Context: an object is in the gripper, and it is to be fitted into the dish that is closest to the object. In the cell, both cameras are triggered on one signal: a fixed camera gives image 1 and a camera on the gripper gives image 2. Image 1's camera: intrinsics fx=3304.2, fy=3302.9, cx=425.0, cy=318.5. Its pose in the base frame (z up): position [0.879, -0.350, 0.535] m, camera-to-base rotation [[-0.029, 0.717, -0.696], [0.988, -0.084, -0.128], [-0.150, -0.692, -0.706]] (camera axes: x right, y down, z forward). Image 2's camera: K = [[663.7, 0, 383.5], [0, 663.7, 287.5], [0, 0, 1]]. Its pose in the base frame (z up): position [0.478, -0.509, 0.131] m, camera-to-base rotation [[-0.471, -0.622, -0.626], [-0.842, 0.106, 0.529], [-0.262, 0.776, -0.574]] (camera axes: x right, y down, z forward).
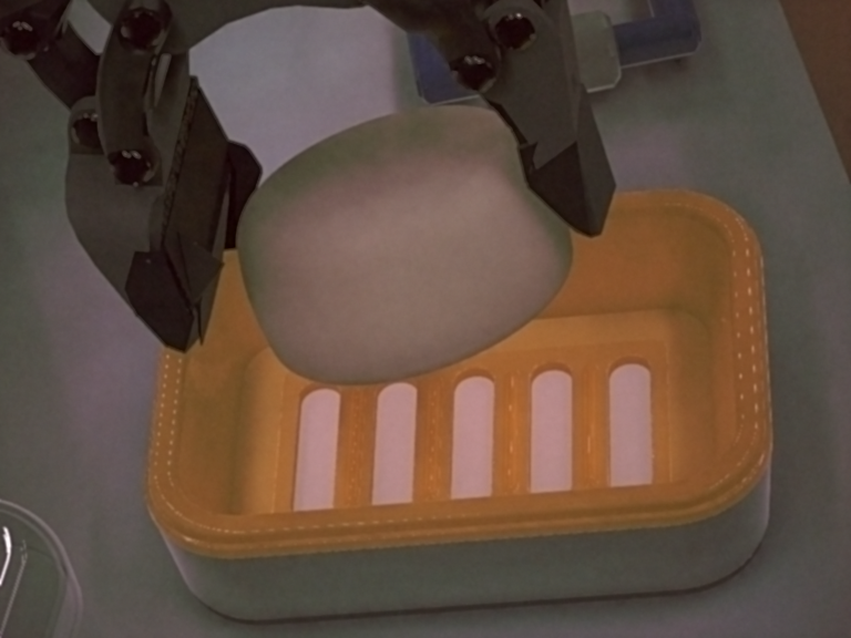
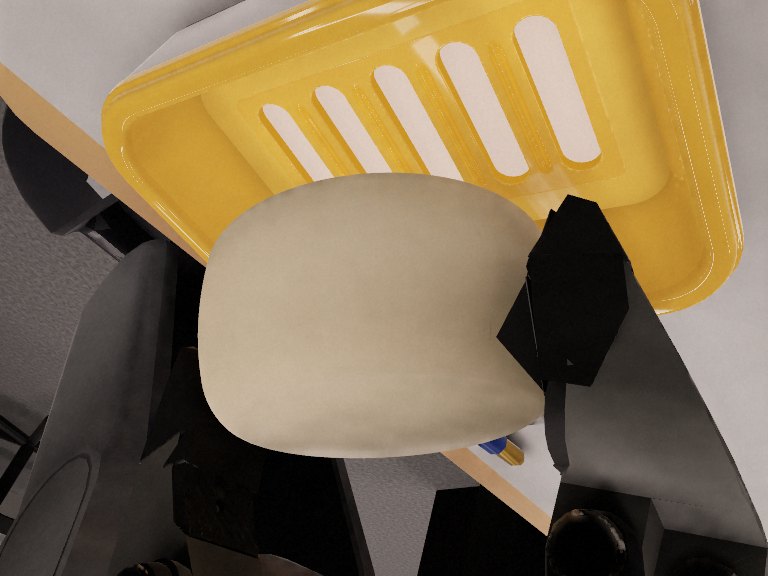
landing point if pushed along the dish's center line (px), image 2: (400, 201)
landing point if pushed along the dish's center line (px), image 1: (439, 365)
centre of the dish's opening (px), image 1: (454, 353)
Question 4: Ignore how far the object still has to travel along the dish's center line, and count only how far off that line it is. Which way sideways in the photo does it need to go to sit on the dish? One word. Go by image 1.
right
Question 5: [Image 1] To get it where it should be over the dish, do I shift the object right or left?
right
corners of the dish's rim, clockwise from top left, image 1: (195, 242), (728, 195), (742, 475), (164, 520)
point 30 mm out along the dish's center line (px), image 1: (433, 253)
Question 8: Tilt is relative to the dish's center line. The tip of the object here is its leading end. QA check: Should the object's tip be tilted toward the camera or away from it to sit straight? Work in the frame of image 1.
The tip should be tilted 19° away from the camera.
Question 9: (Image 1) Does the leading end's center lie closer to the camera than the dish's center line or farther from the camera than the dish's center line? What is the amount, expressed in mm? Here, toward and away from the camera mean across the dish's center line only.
closer, 2.6 mm
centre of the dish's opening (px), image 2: (393, 213)
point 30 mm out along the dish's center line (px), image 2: (355, 322)
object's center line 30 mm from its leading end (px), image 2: (386, 408)
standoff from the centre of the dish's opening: 17.8 mm
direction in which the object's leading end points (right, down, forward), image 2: [-0.05, -0.89, 0.45]
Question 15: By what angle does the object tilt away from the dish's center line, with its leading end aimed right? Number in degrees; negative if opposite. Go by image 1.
7
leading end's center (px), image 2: (378, 262)
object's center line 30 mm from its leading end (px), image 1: (380, 182)
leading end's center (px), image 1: (426, 307)
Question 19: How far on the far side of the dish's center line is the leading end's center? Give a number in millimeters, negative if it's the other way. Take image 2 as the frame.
-4.5
